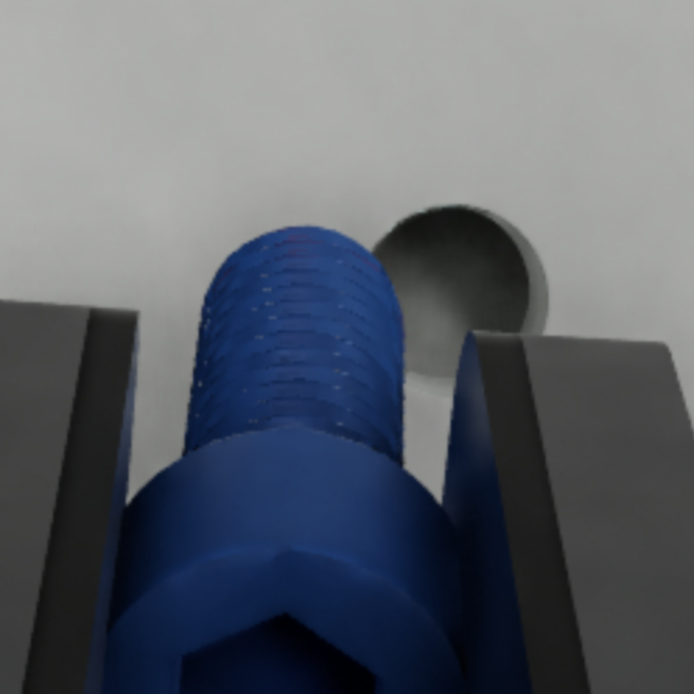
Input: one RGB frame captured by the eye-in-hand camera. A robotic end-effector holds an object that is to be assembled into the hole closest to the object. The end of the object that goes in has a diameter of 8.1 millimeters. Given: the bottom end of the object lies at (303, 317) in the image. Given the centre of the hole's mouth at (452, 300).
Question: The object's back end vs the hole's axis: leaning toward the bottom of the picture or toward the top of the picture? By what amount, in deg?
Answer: down, 25 degrees

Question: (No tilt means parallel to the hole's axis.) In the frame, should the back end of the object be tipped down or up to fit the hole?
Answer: up

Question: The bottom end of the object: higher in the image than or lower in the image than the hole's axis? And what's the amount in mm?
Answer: higher, 0.2 mm

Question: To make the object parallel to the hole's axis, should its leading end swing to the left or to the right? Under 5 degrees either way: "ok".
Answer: ok

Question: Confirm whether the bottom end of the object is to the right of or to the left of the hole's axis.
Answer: left

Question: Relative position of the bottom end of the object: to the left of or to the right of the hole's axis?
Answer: left
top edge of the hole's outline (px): (453, 205)
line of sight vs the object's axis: 27 degrees
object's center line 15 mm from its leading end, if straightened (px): (296, 335)
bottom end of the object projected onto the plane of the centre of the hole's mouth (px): (310, 297)
